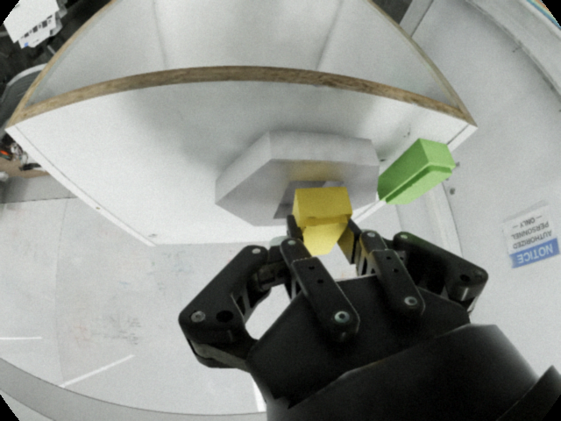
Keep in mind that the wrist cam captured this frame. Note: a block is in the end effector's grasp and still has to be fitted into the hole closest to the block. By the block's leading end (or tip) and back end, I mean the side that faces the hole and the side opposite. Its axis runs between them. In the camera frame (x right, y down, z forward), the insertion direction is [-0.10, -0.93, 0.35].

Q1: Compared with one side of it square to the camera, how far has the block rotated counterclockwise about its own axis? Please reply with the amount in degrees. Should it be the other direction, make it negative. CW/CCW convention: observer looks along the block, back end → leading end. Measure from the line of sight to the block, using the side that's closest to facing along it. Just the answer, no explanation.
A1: -13
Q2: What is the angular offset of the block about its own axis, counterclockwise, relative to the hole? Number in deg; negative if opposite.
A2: 8
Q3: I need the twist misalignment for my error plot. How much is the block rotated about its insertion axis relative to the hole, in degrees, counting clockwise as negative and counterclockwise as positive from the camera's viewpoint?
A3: 8°
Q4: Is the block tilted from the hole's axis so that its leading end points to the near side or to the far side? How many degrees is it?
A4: 8° to the far side
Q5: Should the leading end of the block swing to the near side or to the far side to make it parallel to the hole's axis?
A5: near side
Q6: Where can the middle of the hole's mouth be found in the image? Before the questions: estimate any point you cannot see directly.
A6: (303, 202)
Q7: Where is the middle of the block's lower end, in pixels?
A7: (313, 212)
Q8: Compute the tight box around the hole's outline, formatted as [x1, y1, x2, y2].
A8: [272, 180, 344, 219]
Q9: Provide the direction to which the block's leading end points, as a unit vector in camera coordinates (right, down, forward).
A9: [-0.09, -0.88, 0.48]
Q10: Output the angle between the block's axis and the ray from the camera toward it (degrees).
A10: 63
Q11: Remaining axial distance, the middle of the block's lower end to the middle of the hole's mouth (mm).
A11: 8 mm
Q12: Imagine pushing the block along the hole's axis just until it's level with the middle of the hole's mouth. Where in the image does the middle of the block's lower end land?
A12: (312, 201)
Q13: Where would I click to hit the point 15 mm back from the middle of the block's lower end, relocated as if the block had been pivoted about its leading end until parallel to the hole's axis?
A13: (316, 232)
